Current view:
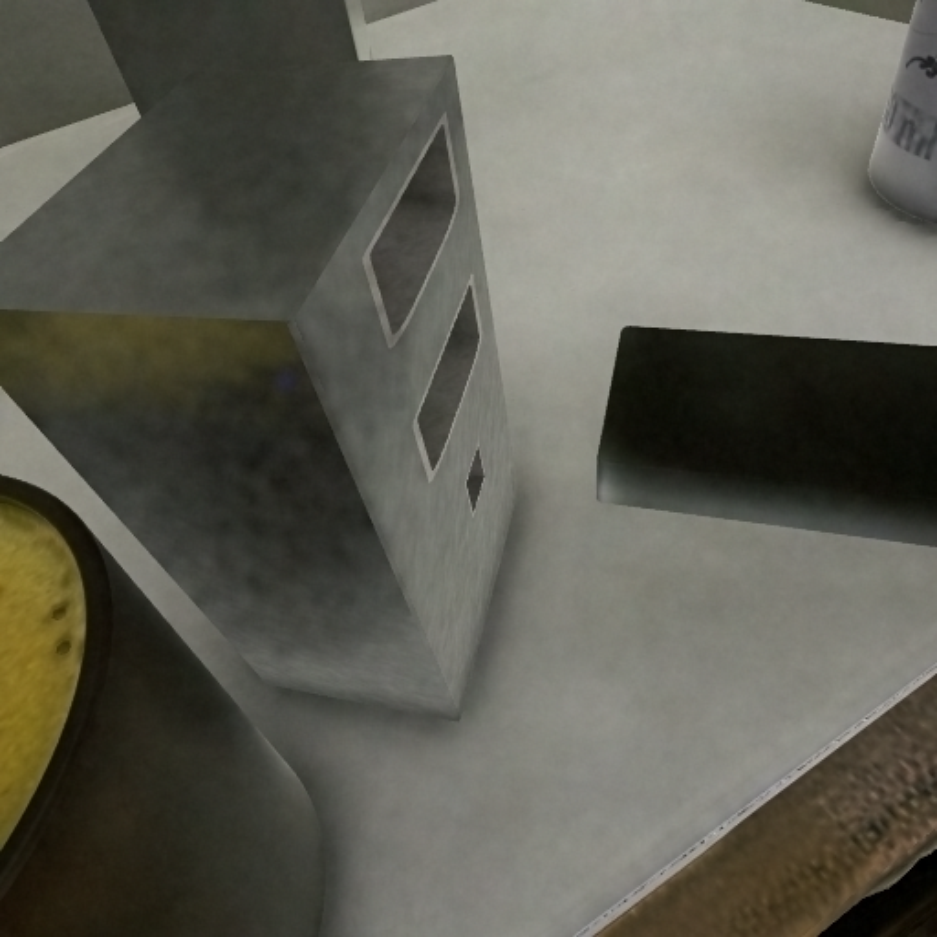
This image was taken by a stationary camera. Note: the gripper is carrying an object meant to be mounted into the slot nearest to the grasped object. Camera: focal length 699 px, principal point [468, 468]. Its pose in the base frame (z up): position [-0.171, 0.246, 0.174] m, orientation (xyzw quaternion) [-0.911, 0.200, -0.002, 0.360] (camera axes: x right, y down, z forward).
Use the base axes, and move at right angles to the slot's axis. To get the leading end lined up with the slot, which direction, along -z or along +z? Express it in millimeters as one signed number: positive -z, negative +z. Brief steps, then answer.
Move down in the image ≈ -5.3 mm, along [-0.40, -0.56, -0.72]
Move farther from the camera ≈ -9.6 mm, along [0.42, 0.59, -0.69]
z: -5.3 × -0.72 + -9.6 × -0.69 = 10.4 mm
So: -10.4
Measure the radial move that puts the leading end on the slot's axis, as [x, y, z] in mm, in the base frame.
[-1.9, -2.7, 10.4]
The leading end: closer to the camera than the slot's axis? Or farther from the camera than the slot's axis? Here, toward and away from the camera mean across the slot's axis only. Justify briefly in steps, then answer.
Leading end at [608, 412], slot at [452, 376]
Gap along the axis ≈ 31.3 mm
Pushed straight in, it lands at [464, 402]
Its miss has a component of 12.8 px farther from the camera
Scale that way ≈ 1.34 px/mm
Offset = 12.8 / 1.34 = 9.6 mm
So: Farther
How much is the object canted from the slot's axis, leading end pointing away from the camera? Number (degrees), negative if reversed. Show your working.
Leading end at [608, 412]
50 mm back along its center line: [872, 439]
If it were straight, that would be at [875, 431]
The difference has a component of 1.5 px farther from the camera
At about 1.51 px/mm, that's 1.5 / 1.51 = 1.0 mm
Its back end leans asin(1.0 / 50) = 1° that way, so its leading end points closer to the camera
So: -1
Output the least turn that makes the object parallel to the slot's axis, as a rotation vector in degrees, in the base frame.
[-1, -2, 1]
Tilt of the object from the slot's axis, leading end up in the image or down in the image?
Up
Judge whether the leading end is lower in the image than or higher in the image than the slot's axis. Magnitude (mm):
5.3 mm lower
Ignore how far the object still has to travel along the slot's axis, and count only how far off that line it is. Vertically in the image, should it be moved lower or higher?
Higher
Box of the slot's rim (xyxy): [416, 282, 480, 477]
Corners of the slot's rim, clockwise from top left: [470, 282], [480, 343], [433, 477], [416, 418]
